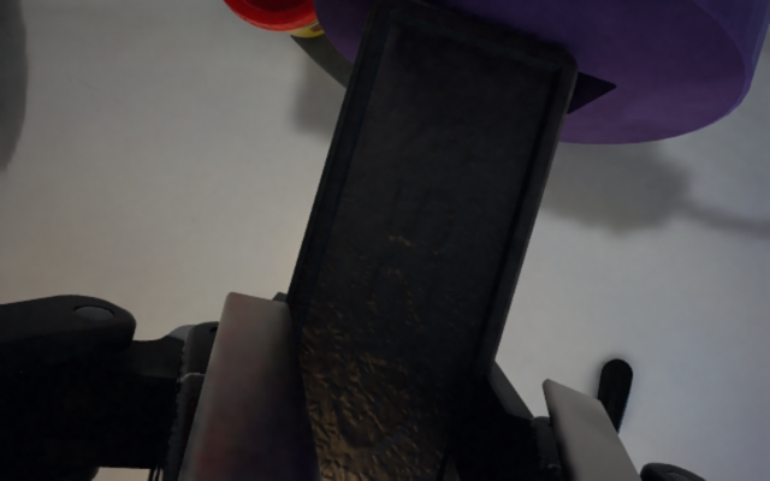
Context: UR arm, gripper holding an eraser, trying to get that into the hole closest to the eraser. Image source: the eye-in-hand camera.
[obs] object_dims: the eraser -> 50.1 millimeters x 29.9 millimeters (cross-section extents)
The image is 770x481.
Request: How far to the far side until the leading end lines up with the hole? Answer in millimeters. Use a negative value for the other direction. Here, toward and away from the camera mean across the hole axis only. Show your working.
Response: Leading end at [467, 44], hole at [505, 74]
Gap along the axis ≈ 0.8 mm
Pushed straight in, it lands at [468, 41]
Its miss has a component of 22.5 px to the near side
Scale that way ≈ 1.62 px/mm
Offset = 22.5 / 1.62 = 13.9 mm
Answer: 13.9
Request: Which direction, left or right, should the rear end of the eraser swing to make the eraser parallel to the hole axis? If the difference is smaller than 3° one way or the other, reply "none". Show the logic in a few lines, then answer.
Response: Leading end at [467, 44]
50 mm back along its center line: [412, 232]
If it were straight, that would be at [409, 231]
The difference has a component of 2.8 px right
At about 3.91 px/mm, that's 2.8 / 3.91 = 0.7 mm
Its rear end leans asin(0.7 / 50) = 1° that way, so its leading end points left
Answer: none
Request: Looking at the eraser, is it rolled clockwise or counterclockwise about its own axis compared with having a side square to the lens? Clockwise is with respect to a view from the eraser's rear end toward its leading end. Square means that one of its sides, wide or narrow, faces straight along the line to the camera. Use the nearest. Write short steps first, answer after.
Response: Across its leading end, its midline runs from [379, 15] to [551, 72]
Square to the camera, that would run from [379, 21] to [556, 68]
So it's rolled about 8° clockwise
Answer: clockwise
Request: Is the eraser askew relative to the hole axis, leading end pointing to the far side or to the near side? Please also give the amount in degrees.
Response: 0°
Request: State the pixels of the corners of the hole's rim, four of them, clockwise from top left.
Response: [427, 20], [619, 85], [565, 116], [412, 65]
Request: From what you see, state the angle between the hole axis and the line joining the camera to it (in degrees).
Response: 68°
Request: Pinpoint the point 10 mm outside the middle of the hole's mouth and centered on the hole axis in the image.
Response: [494, 108]
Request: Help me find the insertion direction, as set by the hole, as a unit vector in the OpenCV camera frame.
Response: [0.29, -0.96, 0.00]
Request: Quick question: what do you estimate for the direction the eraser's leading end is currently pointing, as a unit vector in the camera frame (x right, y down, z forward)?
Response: [0.28, -0.96, 0.00]
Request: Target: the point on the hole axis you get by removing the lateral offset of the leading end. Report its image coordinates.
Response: [504, 77]
